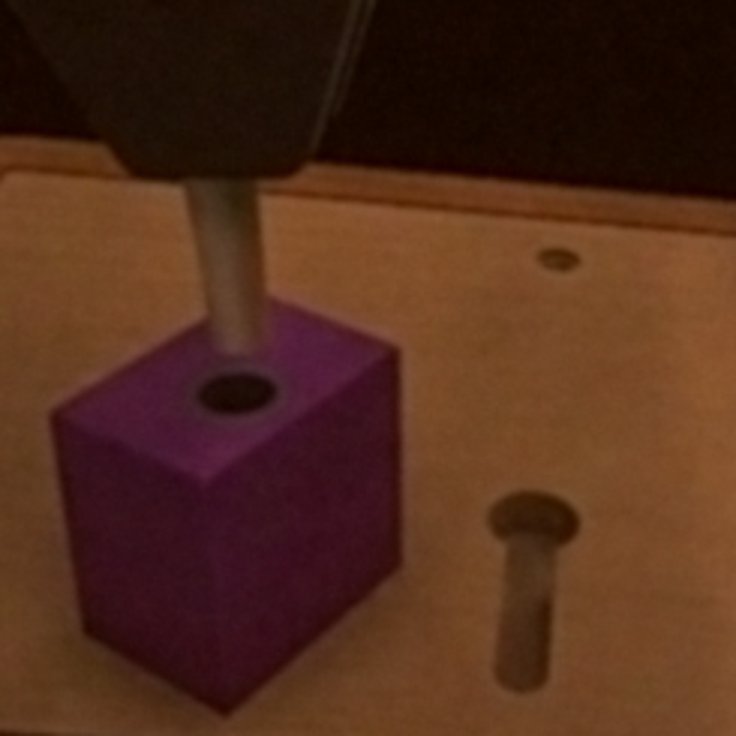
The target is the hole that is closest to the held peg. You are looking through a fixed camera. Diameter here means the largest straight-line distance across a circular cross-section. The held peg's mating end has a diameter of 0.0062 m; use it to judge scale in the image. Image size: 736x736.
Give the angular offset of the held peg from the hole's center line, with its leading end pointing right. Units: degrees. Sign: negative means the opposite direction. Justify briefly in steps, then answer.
Leading end at (242, 340)
10 mm back along its center line: (227, 233)
If it were straight, that would be at (234, 237)
The difference has a component of 6.5 px left
At about 12.31 px/mm, that's 6.5 / 12.31 = 0.5 mm
Its top leans asin(0.5 / 10) = 3° that way, so its leading end points right
=> 3
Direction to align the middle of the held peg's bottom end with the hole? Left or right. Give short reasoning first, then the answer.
Leading end at (242, 340), hole at (237, 393)
Gap along the axis ≈ 5.5 mm
Pushed straight in, it lands at (246, 393)
Its miss has a component of 8.9 px right
Scale that way ≈ 11.61 px/mm
Offset = 8.9 / 11.61 = 0.8 mm
=> Left
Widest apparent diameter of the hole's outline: 82 px
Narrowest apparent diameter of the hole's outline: 44 px
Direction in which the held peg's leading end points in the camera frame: [0.02, 0.88, 0.48]
